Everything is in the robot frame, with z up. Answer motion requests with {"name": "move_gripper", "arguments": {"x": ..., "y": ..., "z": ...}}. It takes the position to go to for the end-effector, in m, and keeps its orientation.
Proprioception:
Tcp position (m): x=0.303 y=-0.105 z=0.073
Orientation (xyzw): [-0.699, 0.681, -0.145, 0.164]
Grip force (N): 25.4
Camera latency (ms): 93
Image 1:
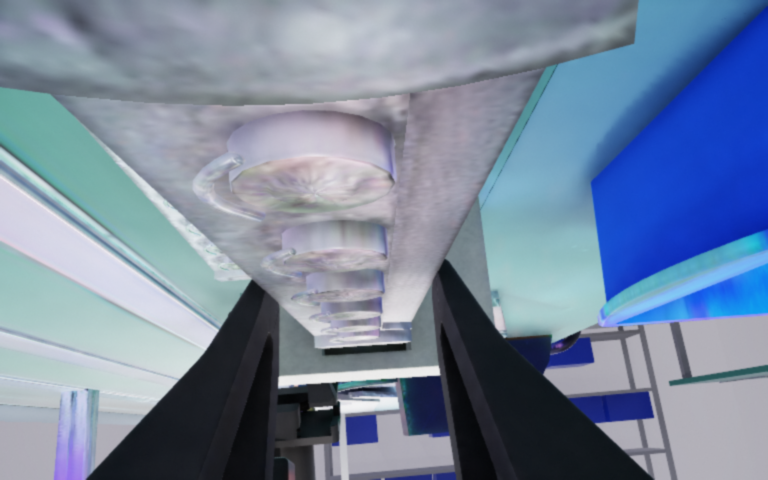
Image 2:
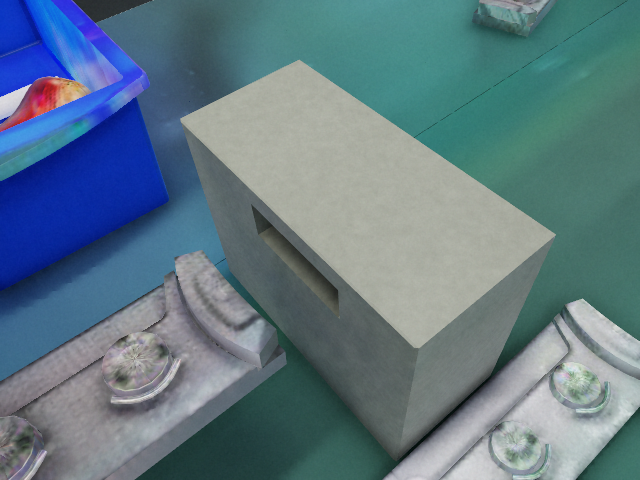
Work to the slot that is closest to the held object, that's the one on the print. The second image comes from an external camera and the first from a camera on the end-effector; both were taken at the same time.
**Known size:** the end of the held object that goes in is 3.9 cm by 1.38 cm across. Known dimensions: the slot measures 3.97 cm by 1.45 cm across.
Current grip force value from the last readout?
25.4 N
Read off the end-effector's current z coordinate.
0.073 m
